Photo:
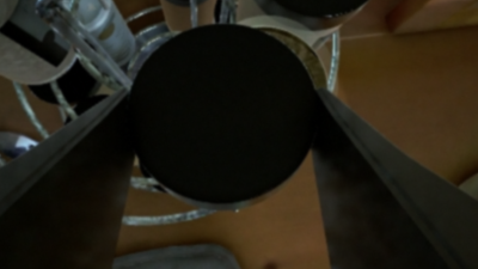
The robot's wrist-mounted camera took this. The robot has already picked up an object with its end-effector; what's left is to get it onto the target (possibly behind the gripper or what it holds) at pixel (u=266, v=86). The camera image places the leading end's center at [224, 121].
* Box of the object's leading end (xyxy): [138, 46, 310, 211]
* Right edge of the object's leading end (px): [309, 119]
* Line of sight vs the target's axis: 15°
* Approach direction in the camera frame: [-0.08, 0.19, 0.98]
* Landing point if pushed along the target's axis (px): [221, 126]
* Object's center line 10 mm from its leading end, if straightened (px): [226, 116]

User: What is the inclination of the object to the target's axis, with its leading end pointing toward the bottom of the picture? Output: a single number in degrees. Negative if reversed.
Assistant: +13

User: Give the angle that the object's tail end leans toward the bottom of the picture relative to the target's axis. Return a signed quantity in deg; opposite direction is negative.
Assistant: -13

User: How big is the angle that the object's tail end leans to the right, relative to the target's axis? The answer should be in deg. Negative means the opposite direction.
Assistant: -4

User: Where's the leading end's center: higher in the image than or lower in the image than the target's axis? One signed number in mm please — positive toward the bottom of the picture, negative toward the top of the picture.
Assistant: +12.9
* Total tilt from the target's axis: 14°
